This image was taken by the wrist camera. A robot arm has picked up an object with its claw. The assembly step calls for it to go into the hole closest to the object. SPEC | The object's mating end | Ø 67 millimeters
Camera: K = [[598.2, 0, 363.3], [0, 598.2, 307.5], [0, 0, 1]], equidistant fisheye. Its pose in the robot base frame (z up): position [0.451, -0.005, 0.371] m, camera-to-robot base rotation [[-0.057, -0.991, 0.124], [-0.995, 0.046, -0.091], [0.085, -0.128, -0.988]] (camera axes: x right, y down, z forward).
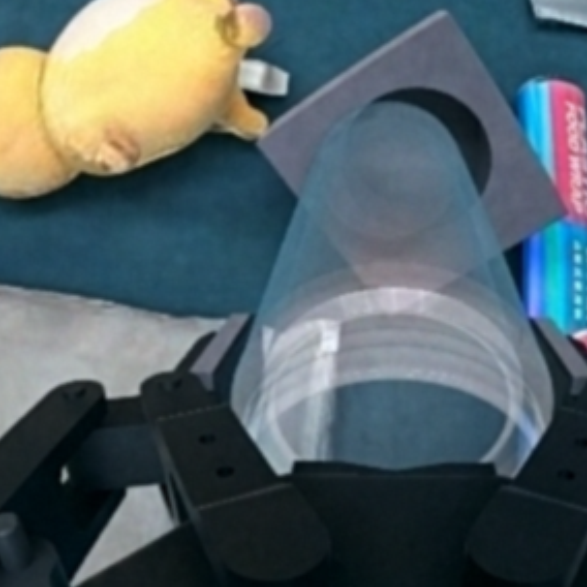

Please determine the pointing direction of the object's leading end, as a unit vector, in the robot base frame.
[0.61, -0.13, -0.78]

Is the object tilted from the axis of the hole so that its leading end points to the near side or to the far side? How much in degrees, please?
1° to the near side

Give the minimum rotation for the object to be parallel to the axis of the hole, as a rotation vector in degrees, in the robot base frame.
[0, 1, 0]

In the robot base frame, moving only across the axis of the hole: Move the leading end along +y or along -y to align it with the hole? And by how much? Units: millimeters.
12.7 mm -y

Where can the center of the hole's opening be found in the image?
[416, 161]

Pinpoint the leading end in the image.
[388, 170]

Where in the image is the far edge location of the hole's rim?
[420, 231]

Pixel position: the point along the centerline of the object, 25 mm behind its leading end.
[388, 188]

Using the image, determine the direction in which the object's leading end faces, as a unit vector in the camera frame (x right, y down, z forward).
[0.03, -0.51, 0.86]

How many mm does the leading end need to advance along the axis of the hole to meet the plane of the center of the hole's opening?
Can't tell exactly from this far: probably 0 to 25 mm. A closer look would help.

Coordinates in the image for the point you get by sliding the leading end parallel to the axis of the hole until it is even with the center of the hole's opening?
[388, 168]

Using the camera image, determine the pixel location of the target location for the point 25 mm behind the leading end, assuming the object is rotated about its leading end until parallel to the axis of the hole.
[388, 187]
